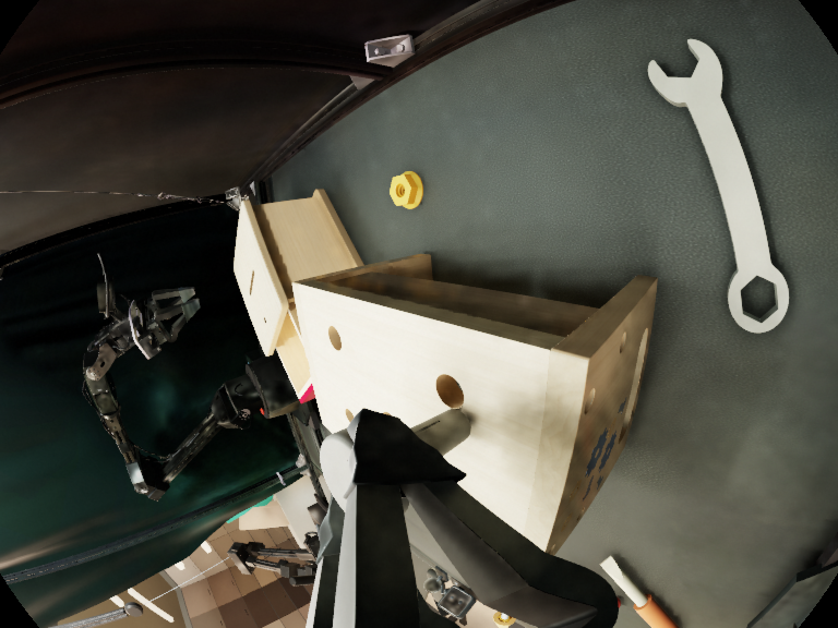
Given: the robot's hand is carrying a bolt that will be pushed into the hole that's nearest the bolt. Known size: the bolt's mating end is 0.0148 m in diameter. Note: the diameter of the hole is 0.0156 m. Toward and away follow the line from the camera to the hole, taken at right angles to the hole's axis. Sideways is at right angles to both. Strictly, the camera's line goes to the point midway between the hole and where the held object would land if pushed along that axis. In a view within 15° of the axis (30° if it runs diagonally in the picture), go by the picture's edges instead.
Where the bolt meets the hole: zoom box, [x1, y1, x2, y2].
[390, 340, 560, 510]
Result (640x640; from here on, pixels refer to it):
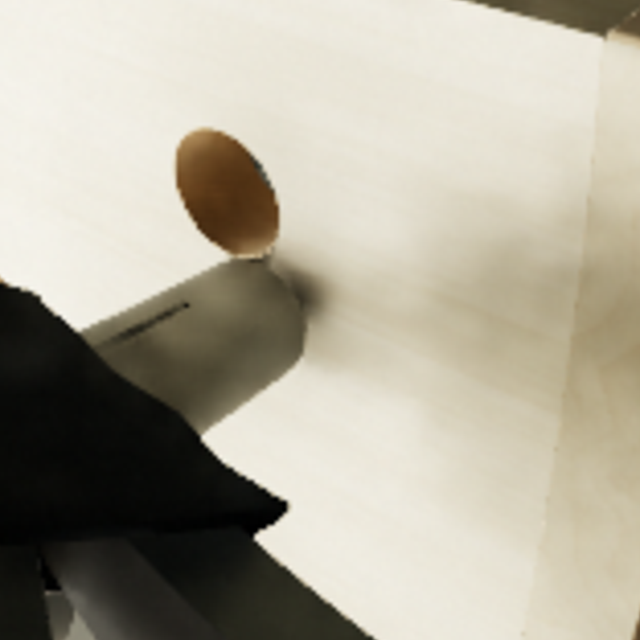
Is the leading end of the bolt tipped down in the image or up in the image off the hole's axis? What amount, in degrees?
down, 3°
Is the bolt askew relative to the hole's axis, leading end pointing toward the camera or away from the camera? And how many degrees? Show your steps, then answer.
Leading end at [253, 318]
10 mm back along its center line: [195, 353]
If it were straight, that would be at [189, 362]
The difference has a component of 8.5 px toward the camera
At about 5.21 px/mm, that's 8.5 / 5.21 = 1.6 mm
Its tail end leans asin(1.6 / 10) = 9° that way, so its leading end points away from the camera
Final answer: away, 9°
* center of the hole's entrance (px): [225, 194]
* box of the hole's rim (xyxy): [174, 128, 279, 257]
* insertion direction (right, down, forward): [0.73, -0.27, 0.63]
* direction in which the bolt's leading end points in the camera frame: [0.68, -0.13, 0.72]
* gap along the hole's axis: 3.1 mm
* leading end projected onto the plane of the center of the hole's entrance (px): [272, 305]
